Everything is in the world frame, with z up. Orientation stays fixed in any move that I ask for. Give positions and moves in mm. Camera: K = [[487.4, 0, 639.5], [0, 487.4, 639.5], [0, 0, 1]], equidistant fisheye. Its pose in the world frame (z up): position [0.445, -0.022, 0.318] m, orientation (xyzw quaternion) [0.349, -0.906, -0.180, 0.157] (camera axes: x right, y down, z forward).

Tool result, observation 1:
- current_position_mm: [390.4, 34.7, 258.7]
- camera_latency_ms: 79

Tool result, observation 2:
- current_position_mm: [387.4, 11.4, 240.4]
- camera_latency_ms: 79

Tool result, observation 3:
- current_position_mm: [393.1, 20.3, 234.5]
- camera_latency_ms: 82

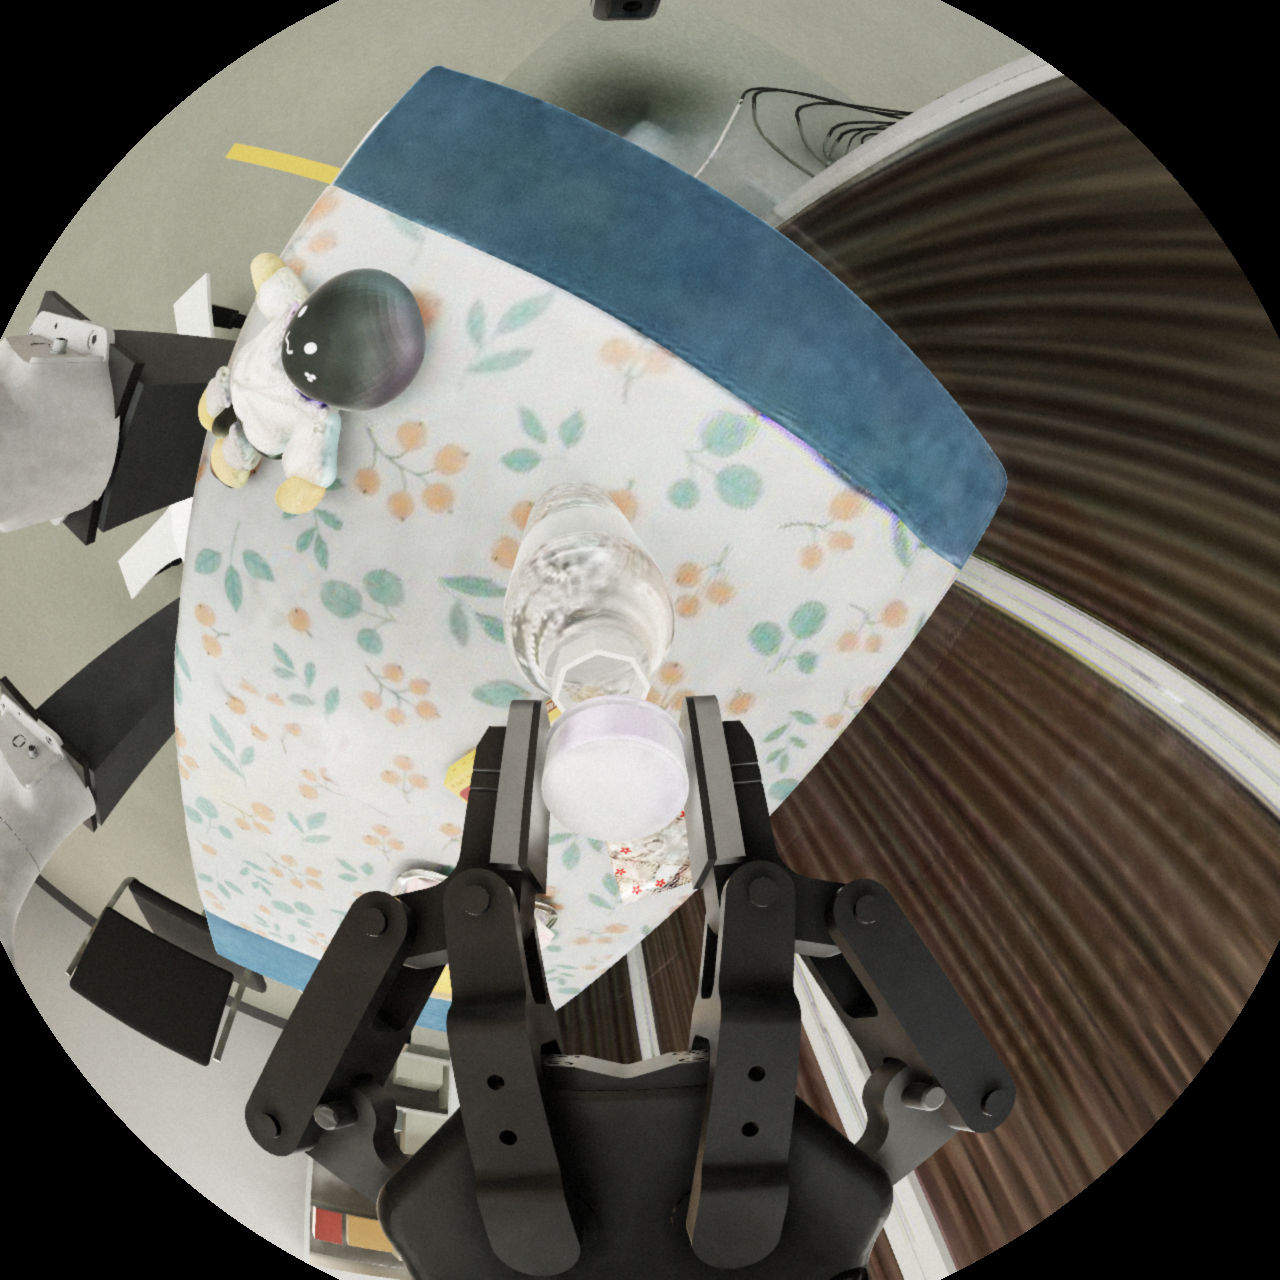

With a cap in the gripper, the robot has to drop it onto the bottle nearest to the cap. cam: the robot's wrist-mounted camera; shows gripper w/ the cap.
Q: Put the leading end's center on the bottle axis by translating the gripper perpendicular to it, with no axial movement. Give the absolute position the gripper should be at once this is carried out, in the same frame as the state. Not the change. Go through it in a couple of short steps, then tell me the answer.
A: Now at [393.1, 20.3, 234.5]
Move by [1.7, -0.5, 0.0]
x: 393.1 + 1.7 = 394.8
y: 20.3 - 0.5 = 19.8
z: 234.5 + 0.0 = 234.5
=> [394.8, 19.8, 234.5]

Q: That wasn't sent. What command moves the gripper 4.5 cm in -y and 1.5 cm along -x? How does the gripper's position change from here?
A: [-15.0, -45.0, 0.0]
